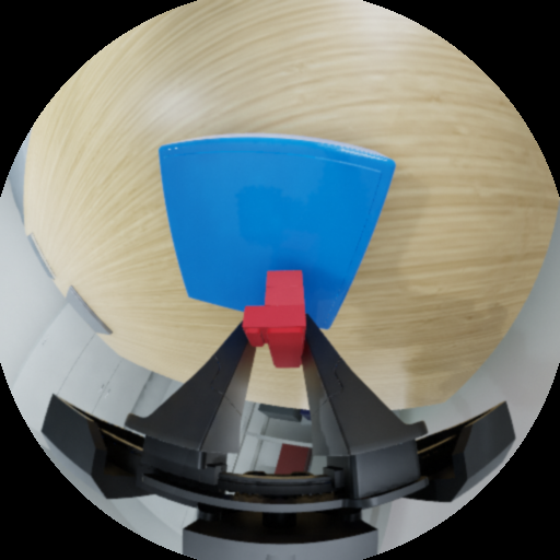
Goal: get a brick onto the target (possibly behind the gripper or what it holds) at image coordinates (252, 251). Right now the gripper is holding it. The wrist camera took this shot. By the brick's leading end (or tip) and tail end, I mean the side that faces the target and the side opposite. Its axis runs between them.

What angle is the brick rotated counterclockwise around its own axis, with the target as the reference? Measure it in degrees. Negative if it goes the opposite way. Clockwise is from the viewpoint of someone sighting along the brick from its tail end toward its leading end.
8

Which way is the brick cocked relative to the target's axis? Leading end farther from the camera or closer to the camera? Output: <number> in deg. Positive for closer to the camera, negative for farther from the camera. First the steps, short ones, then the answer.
Leading end at (286, 301)
30 mm back along its center line: (286, 352)
If it were straight, that would be at (272, 348)
The difference has a component of 1.6 px farther from the camera
At about 1.08 px/mm, that's 1.6 / 1.08 = 1.5 mm
Its tail end leans asin(1.5 / 30) = 3° that way, so its leading end points closer to the camera
So: 3

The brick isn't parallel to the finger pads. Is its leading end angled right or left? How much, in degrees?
0°

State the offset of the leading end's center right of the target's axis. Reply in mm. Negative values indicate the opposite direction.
26.5

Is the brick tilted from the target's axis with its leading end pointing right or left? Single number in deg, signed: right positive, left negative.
-14

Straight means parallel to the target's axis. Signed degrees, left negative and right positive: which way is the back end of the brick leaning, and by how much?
+14°

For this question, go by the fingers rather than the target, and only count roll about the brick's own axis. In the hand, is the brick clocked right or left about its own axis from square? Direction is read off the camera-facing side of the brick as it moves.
Left

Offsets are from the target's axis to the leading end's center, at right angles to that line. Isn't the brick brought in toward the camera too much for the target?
No

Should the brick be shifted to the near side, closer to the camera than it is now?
Yes

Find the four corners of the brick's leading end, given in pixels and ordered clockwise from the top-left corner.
(267, 270), (301, 269), (299, 322), (275, 323)

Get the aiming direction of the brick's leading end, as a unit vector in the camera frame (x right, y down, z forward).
[0.01, -0.74, 0.67]

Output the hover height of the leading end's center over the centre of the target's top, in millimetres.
6.4 mm

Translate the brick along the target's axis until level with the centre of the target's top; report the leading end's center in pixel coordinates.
(288, 293)
